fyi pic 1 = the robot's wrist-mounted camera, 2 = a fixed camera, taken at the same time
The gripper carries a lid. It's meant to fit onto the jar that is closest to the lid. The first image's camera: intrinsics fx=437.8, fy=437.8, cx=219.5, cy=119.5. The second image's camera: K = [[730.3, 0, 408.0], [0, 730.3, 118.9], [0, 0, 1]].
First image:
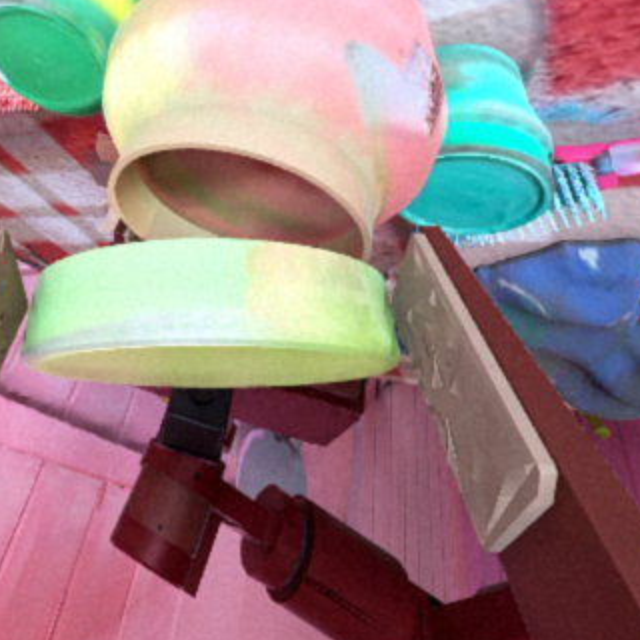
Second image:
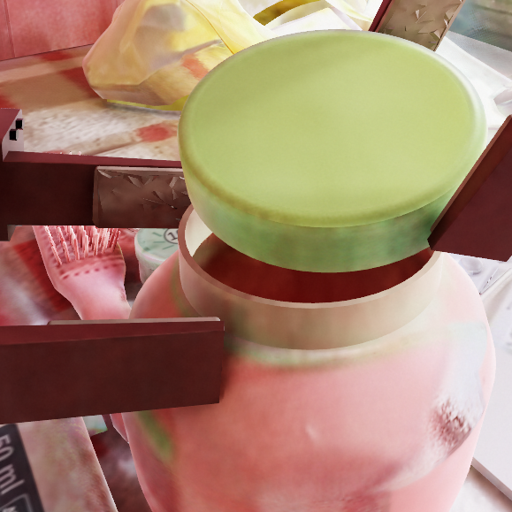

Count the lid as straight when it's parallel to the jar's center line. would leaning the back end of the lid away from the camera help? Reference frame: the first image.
no
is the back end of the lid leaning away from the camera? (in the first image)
yes
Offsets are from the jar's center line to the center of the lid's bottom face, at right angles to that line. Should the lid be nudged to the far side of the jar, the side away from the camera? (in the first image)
Yes
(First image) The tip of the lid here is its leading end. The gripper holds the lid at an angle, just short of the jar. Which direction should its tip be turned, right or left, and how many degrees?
Right, 16 degrees
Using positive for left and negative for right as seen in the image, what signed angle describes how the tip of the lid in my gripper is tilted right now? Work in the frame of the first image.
16°
